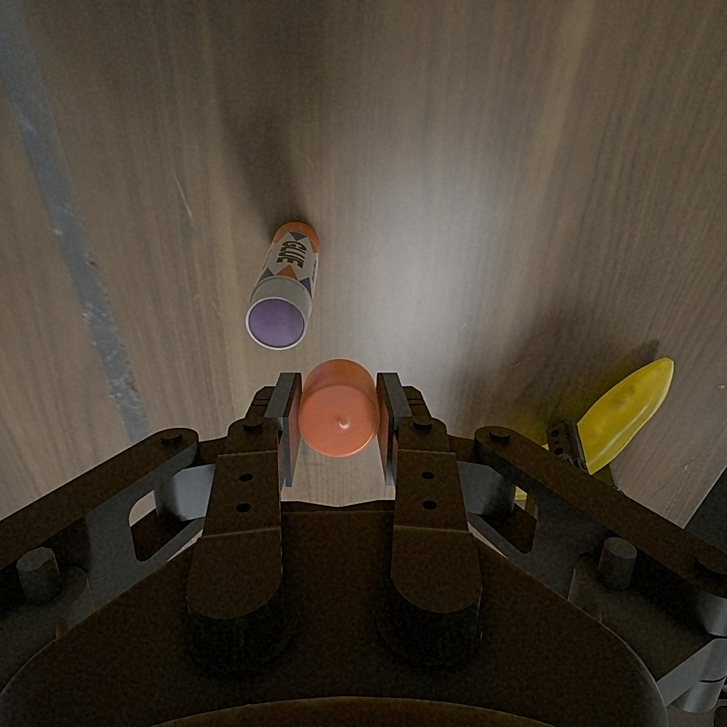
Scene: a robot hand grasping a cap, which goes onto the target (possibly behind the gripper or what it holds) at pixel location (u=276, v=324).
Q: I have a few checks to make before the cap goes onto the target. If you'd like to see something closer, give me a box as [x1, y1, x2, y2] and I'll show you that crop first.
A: [210, 250, 490, 530]
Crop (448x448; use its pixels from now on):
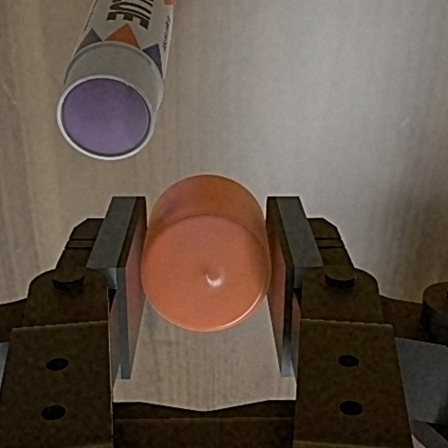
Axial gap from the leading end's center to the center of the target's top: 30.5 mm
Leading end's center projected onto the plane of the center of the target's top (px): (208, 160)
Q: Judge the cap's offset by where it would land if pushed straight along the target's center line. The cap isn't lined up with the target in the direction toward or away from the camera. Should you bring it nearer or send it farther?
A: Nearer
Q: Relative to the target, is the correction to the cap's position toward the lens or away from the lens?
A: Toward the lens
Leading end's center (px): (207, 230)
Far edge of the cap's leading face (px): (198, 283)
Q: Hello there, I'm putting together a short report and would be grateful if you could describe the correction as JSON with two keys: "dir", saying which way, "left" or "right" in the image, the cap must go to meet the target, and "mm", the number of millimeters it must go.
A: {"dir": "left", "mm": 27.7}
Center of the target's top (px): (105, 119)
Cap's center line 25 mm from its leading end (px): (206, 275)
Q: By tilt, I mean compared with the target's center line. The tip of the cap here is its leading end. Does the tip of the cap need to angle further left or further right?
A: Further left
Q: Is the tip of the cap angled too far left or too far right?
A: Too far right
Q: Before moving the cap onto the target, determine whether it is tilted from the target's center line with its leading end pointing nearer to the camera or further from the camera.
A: Further
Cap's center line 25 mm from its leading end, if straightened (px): (205, 306)
